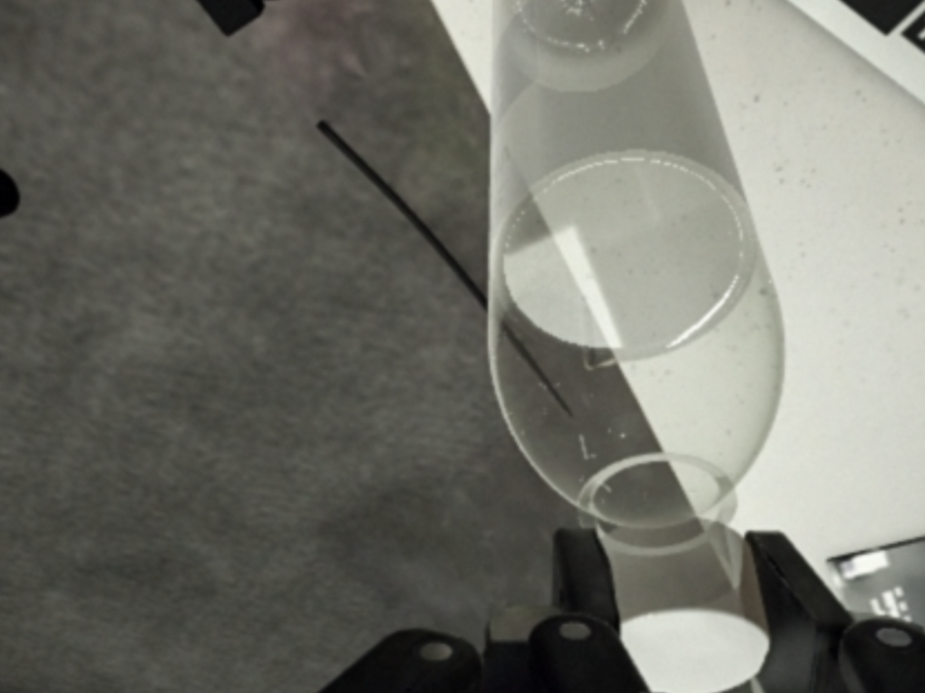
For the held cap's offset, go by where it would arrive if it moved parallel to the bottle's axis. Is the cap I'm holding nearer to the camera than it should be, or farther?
It's nearer than it should be.

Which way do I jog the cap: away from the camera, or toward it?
away
